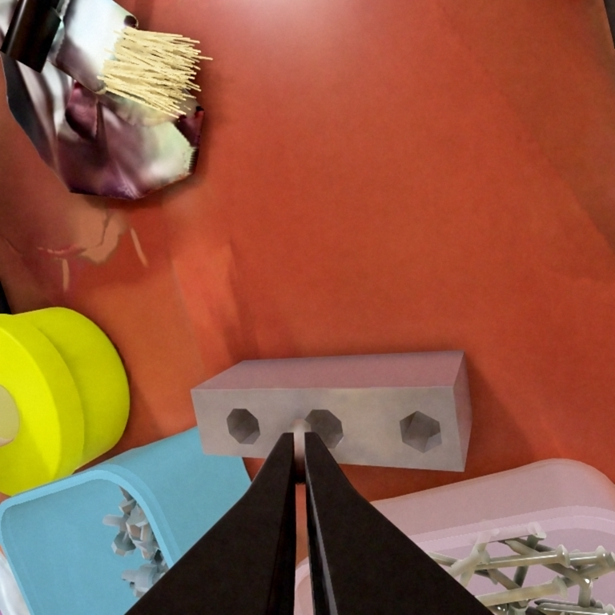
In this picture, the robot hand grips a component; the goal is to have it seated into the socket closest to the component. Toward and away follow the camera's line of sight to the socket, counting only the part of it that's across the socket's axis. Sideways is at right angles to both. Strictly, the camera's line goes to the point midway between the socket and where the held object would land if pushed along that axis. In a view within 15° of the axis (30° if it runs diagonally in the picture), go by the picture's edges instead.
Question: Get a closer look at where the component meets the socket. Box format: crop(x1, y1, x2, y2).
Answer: crop(210, 360, 380, 530)
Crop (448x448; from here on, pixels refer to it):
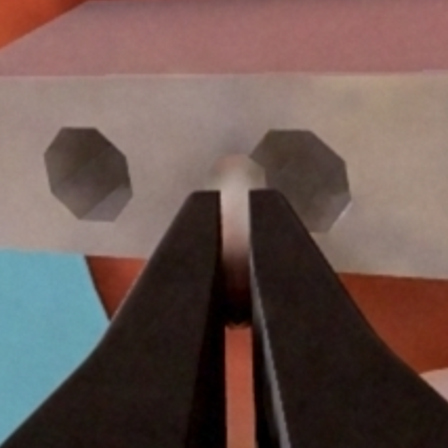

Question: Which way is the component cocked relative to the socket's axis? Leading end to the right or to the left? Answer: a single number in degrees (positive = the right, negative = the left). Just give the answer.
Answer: -11

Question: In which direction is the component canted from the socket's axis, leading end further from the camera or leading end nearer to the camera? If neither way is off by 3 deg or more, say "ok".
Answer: further

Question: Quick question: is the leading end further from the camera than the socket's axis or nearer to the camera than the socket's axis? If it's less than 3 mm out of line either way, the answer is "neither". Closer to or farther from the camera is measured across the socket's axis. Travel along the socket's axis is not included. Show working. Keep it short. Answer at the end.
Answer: Leading end at (235, 183), socket at (298, 181)
Gap along the axis ≈ 2.7 mm
Pushed straight in, it lands at (244, 174)
Its miss has a component of 32.3 px further from the camera
Scale that way ≈ 6.71 px/mm
Offset = 32.3 / 6.71 = 4.8 mm
Answer: further
